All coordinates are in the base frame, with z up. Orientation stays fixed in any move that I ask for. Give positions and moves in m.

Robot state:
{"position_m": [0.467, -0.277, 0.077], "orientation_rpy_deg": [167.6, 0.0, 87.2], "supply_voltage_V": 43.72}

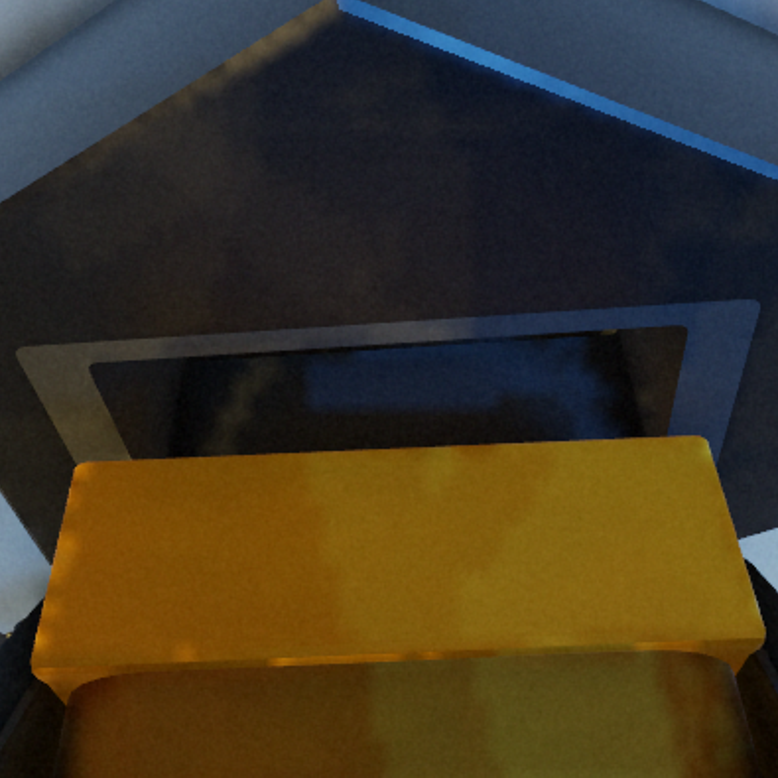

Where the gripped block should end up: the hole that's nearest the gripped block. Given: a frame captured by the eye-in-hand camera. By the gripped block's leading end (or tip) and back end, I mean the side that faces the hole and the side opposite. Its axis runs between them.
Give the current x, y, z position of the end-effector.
[0.467, -0.277, 0.077]
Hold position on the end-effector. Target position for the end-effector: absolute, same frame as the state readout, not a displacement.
[0.467, -0.277, 0.077]
